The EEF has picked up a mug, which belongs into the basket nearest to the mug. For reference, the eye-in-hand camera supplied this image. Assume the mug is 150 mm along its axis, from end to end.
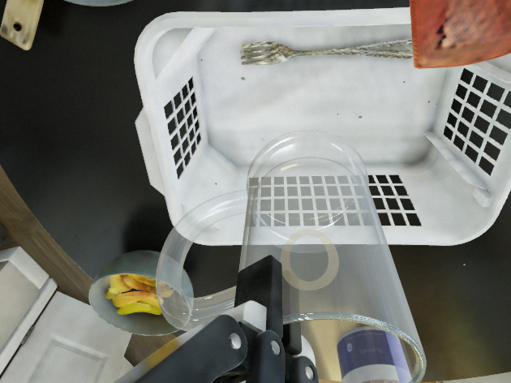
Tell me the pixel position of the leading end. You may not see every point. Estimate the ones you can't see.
[305, 181]

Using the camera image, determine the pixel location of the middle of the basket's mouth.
[336, 153]

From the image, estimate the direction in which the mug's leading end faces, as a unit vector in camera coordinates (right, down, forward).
[0.07, -0.60, 0.80]

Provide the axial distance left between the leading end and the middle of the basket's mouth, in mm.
2.5

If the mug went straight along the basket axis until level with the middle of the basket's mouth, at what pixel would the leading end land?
[305, 180]

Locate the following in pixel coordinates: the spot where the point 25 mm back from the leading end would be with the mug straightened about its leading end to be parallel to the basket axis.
[307, 200]

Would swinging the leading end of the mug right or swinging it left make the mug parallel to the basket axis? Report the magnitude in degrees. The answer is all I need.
1 deg left

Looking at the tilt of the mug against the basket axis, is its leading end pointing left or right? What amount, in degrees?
1 deg right

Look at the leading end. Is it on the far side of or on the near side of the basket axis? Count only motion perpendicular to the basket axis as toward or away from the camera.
Far side

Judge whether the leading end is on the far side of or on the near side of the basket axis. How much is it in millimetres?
18.2 mm to the far side
